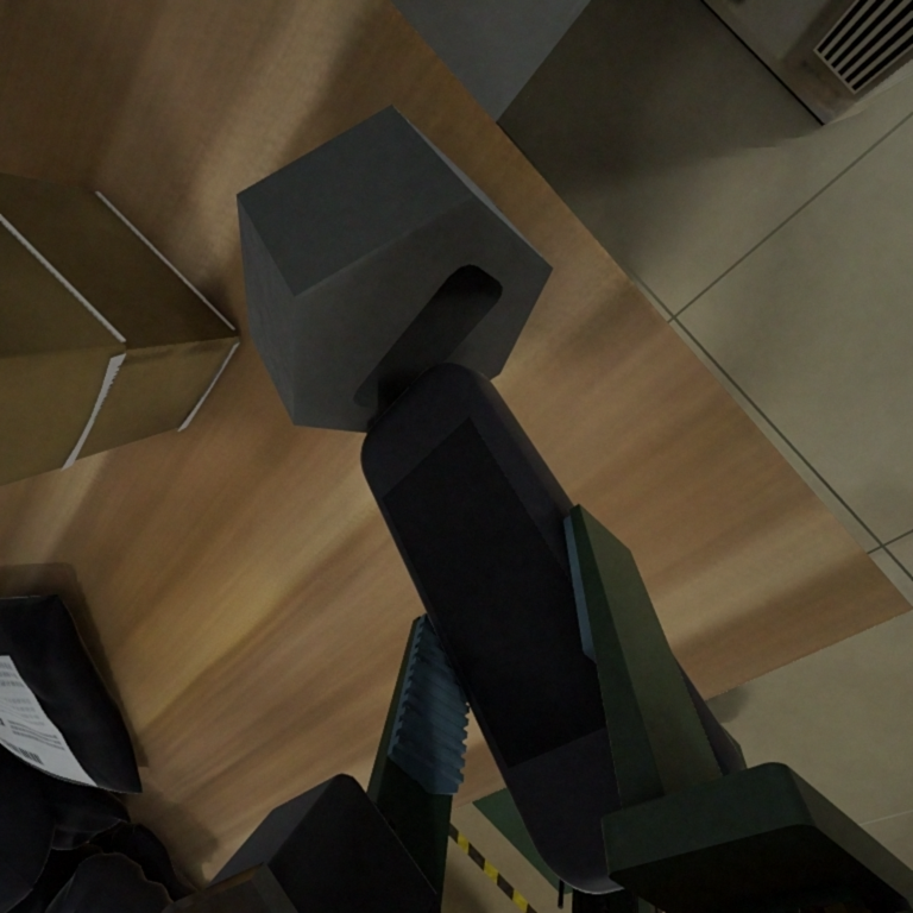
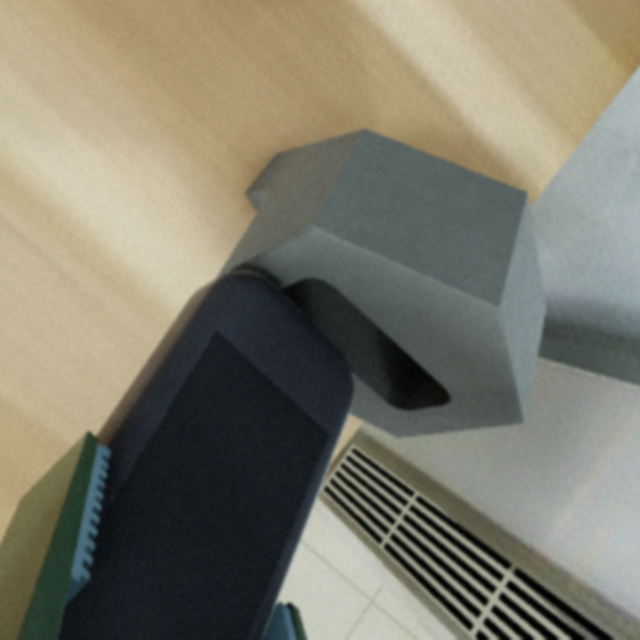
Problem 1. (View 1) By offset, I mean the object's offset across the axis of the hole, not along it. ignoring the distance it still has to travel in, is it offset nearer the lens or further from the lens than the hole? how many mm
further from the lens, 20.2 mm

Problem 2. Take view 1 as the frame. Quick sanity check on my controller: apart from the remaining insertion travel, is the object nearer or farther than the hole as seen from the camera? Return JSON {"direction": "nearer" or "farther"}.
{"direction": "farther"}

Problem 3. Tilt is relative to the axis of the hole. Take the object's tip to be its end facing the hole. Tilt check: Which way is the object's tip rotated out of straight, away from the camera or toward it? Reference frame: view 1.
The tip is rotated 1.6° away from the camera.

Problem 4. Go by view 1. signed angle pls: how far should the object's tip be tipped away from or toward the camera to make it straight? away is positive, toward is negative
-1.6°

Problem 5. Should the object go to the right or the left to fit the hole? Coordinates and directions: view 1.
It should go to the right.

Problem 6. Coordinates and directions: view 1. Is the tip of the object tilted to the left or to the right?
The tip is tilted to the right.

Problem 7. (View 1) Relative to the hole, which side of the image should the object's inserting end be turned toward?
Left
